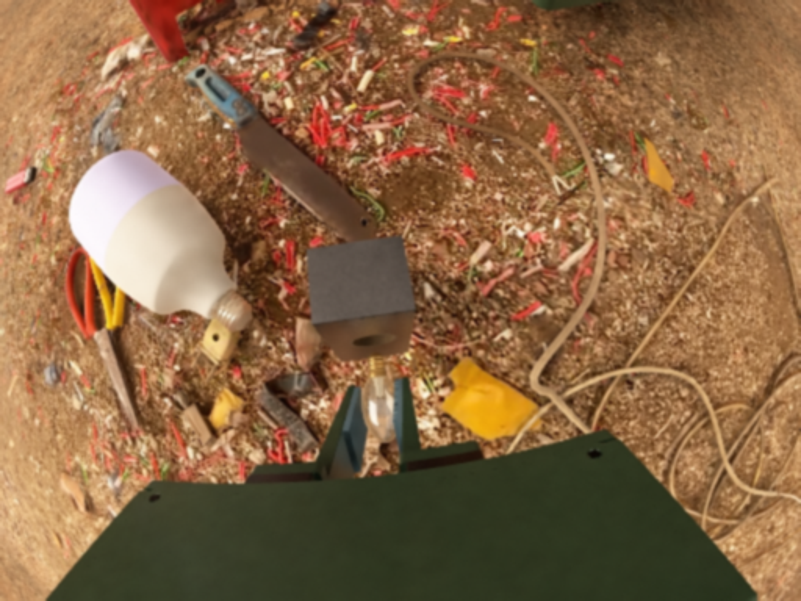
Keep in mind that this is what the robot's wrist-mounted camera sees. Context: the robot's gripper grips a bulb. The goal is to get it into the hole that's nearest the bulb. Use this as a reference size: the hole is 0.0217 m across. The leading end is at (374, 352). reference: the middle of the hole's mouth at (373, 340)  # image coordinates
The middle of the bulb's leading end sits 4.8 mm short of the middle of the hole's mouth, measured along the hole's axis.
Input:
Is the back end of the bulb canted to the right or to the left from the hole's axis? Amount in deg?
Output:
left, 1.5°
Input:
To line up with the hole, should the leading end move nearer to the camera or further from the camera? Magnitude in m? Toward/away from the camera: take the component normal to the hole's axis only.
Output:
Hard to tell from this view: probably between 0.0110 m nearer and 0.0040 m further. A closer look or another angle would help.
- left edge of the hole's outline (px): (352, 343)
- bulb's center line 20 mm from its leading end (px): (379, 390)
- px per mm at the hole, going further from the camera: 0.5
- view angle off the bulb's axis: 77.2°
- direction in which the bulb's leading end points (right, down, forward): [-0.13, -0.93, 0.35]
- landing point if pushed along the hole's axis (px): (373, 344)
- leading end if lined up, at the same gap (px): (374, 349)
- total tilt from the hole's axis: 1.7°
